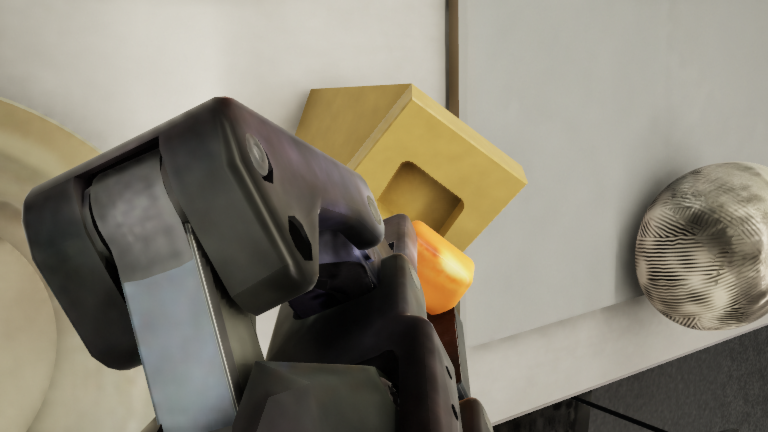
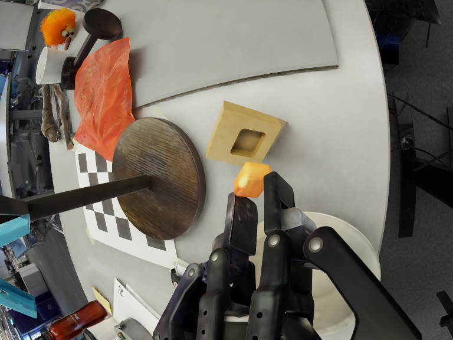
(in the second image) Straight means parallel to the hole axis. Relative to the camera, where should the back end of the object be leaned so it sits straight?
Toward the camera

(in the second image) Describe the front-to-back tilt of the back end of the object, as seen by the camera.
Leaning away from the camera

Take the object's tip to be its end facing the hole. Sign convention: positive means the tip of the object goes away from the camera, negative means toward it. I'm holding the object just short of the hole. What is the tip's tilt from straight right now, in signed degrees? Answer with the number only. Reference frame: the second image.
-4.7

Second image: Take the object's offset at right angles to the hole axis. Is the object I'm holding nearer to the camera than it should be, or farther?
It's nearer than it should be.

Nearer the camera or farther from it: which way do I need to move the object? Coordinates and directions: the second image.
Farther from it.
